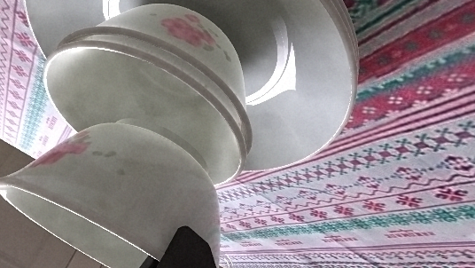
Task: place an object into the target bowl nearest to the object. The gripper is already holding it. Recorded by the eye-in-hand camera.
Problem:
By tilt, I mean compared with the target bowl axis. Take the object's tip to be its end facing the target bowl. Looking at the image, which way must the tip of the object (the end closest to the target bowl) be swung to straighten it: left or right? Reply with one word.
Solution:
left

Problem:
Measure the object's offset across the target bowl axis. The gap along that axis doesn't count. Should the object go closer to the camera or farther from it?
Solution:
Closer

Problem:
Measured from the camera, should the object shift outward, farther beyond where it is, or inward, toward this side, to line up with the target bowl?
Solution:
Inward

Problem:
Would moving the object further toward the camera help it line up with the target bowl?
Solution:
Yes

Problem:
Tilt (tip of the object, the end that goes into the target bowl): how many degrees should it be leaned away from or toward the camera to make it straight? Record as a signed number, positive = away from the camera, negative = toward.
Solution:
2°

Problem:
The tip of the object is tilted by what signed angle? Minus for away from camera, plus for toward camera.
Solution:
+2°

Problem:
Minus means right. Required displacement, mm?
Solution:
14.7 mm

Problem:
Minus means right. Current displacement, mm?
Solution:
-14.7 mm
